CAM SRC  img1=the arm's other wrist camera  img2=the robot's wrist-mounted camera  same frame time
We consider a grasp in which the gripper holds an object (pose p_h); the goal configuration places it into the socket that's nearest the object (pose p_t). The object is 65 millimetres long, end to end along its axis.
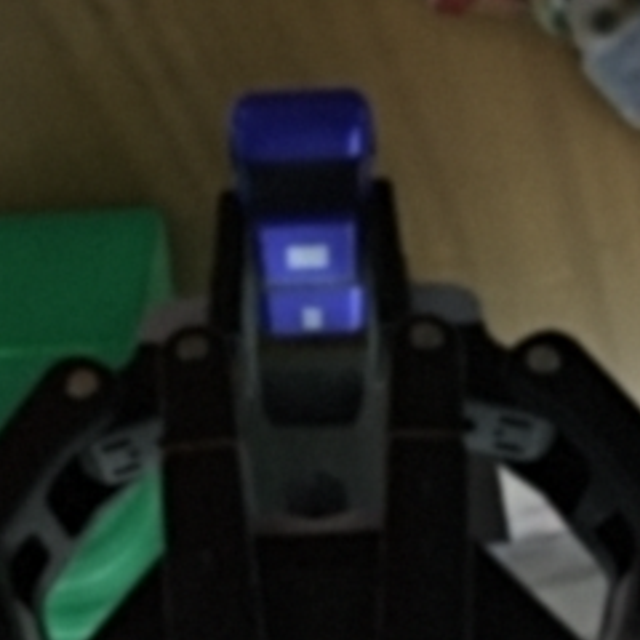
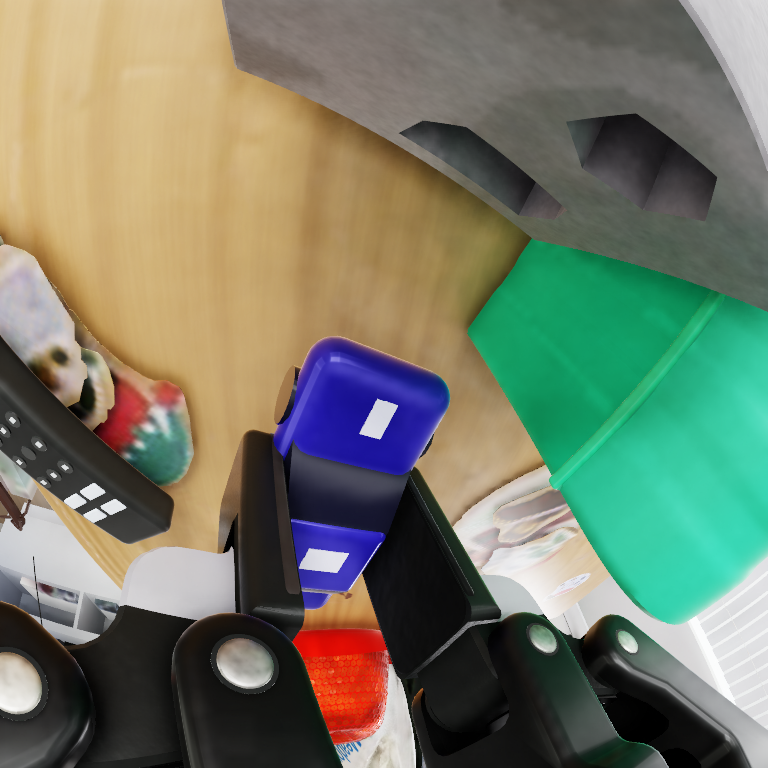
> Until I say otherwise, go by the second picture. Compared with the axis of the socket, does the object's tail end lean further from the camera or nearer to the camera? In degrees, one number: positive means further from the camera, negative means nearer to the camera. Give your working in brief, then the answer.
If it were straight, the object would be seen about 102° from end-on
It's seen about 102° from end-on
Its tail end leans 102 - 102 = 0°
So: 0
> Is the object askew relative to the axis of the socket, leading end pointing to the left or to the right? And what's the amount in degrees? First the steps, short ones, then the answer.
Leading end at (393, 357)
30 mm back along its center line: (323, 497)
If it were straight, that would be at (319, 496)
The difference has a component of 3.3 px to the right
At about 5.29 px/mm, that's 3.3 / 5.29 = 0.6 mm
Its tail end leans asin(0.6 / 30) = 1° that way, so its leading end points to the left
So: left, 1°
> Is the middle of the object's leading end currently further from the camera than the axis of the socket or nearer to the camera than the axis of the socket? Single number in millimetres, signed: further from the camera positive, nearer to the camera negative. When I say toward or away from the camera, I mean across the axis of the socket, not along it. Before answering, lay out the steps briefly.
The second picture: leading end at (393, 357), socket at (489, 172)
The first picture: leading end at (313, 324), socket at (311, 397)
Let g be the gap along the axis, d the offset away from the second picture's camera, and s the offset to the right in the second picture
s ≈ 0.5 mm
In the second picture it looks 31.8 mm out along the axis: 0.94 g + 0.34 d = 31.8
In the first picture it looks 16.9 mm out along the axis: 0.55 g + 0.75 d - 0.37 s = 16.9
Solving: g = 34.8 mm, d = -2.8 mm
So: -2.8
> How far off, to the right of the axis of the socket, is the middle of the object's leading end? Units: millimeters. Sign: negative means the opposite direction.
0.5
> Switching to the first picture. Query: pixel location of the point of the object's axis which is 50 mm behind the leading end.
(303, 158)
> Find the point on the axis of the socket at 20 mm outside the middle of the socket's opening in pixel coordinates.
(310, 352)
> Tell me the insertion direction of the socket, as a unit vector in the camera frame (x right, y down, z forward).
[0.00, 0.70, 0.71]
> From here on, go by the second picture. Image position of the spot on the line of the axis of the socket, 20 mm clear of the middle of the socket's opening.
(434, 274)
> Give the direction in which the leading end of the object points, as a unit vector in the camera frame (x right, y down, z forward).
[0.44, -0.85, -0.28]
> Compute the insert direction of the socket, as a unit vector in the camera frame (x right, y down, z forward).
[0.46, -0.85, -0.27]
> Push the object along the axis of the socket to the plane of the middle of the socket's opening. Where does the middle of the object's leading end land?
(495, 168)
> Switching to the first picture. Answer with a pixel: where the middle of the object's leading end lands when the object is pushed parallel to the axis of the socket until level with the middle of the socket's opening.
(315, 406)
